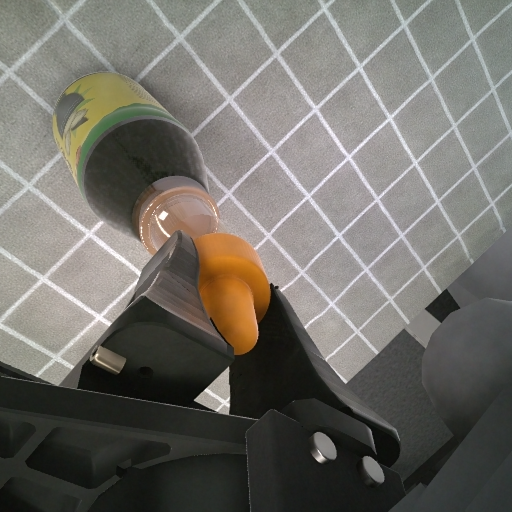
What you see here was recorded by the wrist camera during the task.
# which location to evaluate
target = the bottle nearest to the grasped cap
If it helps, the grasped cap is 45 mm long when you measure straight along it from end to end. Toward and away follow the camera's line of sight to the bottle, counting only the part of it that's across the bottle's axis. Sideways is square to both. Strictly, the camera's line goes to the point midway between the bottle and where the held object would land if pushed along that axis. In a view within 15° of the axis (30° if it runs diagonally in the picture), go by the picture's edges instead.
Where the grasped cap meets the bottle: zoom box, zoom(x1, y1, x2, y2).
zoom(70, 150, 330, 410)
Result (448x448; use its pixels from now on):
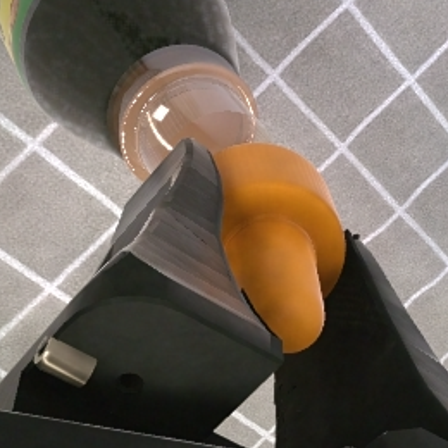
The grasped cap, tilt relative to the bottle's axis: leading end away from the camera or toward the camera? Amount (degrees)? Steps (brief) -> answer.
Leading end at (252, 216)
30 mm back along its center line: (278, 289)
If it were straight, that would be at (315, 303)
The difference has a component of 29.0 px toward the camera
At about 4.24 px/mm, that's 29.0 / 4.24 = 6.8 mm
Its back end leans asin(6.8 / 30) = 13° that way, so its leading end points away from the camera
Final answer: away, 13°
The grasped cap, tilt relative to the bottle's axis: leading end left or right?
right
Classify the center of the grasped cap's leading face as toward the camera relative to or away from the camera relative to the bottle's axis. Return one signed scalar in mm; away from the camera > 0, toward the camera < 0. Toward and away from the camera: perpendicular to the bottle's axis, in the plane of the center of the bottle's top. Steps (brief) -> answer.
Leading end at (252, 216), bottle at (195, 135)
Gap along the axis ≈ 31.4 mm
Pushed straight on, it lands at (199, 145)
Its miss has a component of 9.9 px away from the camera
Scale that way ≈ 3.84 px/mm
Offset = 9.9 / 3.84 = 2.6 mm
Final answer: 2.6
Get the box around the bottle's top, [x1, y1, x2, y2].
[137, 81, 250, 186]
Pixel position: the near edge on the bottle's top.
(164, 93)
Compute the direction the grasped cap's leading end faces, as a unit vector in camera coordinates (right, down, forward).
[-0.21, -0.38, 0.90]
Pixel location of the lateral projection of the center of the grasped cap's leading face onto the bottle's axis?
(247, 206)
